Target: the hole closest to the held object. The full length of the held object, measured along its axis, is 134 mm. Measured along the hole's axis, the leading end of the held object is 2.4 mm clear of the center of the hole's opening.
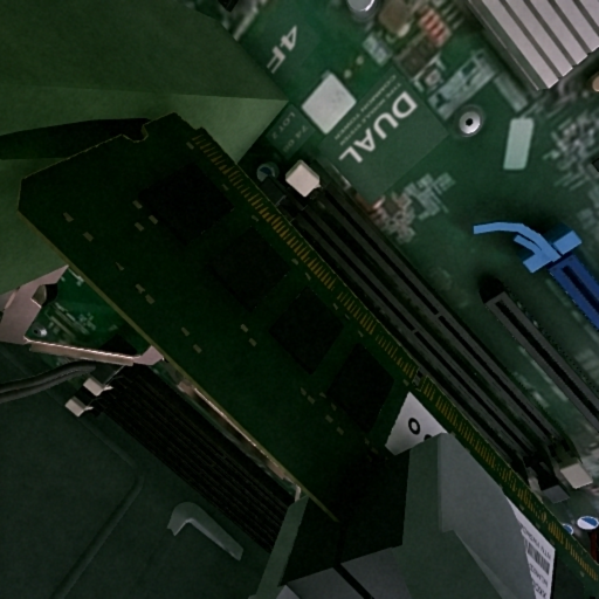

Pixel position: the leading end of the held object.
x=104, y=143
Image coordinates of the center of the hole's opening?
x=96, y=137
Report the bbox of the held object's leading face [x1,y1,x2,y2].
[8, 110, 175, 189]
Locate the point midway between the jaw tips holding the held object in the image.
x=395, y=489
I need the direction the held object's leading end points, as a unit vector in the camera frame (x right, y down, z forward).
[-0.67, -0.72, -0.16]
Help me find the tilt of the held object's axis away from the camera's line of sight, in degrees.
67°
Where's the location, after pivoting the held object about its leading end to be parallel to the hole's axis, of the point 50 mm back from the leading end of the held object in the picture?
x=348, y=388
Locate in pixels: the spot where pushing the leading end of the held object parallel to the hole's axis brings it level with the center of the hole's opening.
x=91, y=130
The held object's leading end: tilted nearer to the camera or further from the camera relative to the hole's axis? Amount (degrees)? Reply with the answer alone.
Nearer, 1°
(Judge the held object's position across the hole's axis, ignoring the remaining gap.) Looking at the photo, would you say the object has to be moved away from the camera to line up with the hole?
Yes
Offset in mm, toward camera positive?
2.5 mm
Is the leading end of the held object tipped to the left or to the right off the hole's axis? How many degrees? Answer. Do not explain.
Right, 1°
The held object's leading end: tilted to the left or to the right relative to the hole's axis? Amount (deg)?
Right, 1°
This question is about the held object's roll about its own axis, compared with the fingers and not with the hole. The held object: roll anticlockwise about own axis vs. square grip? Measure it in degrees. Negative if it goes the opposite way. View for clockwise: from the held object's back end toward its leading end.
22
